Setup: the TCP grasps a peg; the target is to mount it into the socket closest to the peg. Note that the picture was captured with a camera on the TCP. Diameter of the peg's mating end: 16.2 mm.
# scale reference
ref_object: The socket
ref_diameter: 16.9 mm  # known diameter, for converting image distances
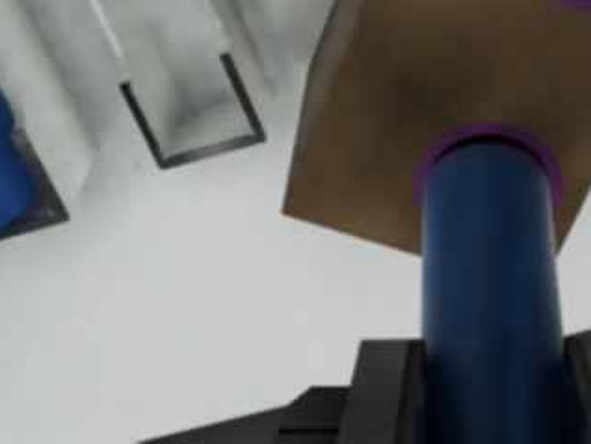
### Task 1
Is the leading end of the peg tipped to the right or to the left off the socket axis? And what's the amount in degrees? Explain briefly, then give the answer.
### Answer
Leading end at (486, 191)
30 mm back along its center line: (493, 369)
If it were straight, that would be at (490, 354)
The difference has a component of 2.8 px to the right
At about 9.22 px/mm, that's 2.8 / 9.22 = 0.3 mm
Its tail end leans asin(0.3 / 30) = 1° that way, so its leading end points to the left
Final answer: 1 deg left
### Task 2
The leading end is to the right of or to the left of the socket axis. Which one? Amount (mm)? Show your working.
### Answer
Leading end at (486, 191), socket at (488, 186)
Gap along the axis ≈ 11.7 mm
Pushed straight in, it lands at (484, 139)
Its miss has a component of 2.0 px to the left
Scale that way ≈ 7.37 px/mm
Offset = 2.0 / 7.37 = 0.3 mm
Final answer: 0.3 mm left
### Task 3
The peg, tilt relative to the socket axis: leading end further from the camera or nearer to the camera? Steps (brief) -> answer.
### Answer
If it were straight, the peg would be seen about 35° from end-on
It's seen about 39° from end-on
Its tail end leans 39 - 35 = 4° further from the camera, so its leading end points nearer to the camera
Final answer: nearer
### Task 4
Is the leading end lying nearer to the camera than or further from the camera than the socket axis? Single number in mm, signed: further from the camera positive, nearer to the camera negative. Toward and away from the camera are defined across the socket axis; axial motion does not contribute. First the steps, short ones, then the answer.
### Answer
Leading end at (486, 191), socket at (488, 186)
Gap along the axis ≈ 11.7 mm
Pushed straight in, it lands at (484, 139)
Its miss has a component of 46.4 px nearer to the camera
Scale that way ≈ 6.18 px/mm
Offset = 46.4 / 6.18 = 7.5 mm
Final answer: -7.5
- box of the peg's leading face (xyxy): [423, 140, 549, 239]
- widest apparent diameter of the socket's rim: 123 px
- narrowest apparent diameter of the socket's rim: 102 px
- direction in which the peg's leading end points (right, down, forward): [0.00, -0.47, 0.88]
